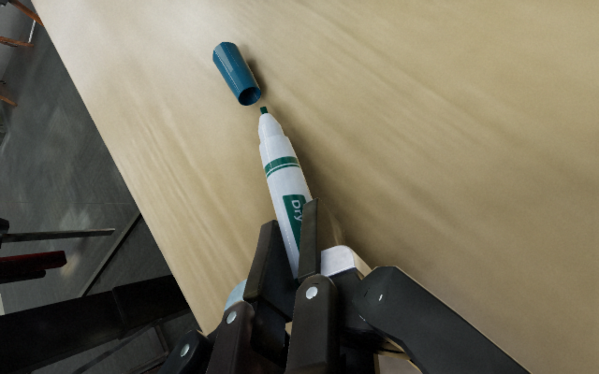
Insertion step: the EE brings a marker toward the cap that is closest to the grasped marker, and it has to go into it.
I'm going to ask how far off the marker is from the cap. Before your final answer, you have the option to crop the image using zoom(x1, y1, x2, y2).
zoom(220, 50, 320, 150)
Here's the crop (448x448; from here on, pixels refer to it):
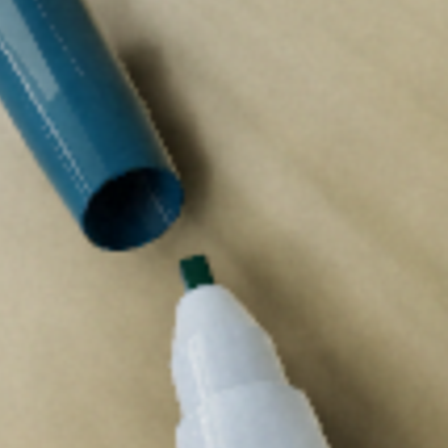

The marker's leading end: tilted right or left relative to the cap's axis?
right

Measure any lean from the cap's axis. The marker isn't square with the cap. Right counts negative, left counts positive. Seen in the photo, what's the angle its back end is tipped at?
10°
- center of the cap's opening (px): (133, 209)
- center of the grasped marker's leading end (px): (189, 257)
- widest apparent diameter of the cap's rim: 105 px
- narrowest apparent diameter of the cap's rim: 73 px
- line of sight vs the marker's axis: 51°
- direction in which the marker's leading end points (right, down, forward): [-0.30, -0.88, 0.36]
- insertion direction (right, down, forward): [-0.46, -0.82, 0.34]

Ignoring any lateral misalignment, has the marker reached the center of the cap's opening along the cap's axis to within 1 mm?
no
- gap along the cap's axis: 11.9 mm
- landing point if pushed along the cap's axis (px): (149, 188)
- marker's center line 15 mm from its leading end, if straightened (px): (243, 351)
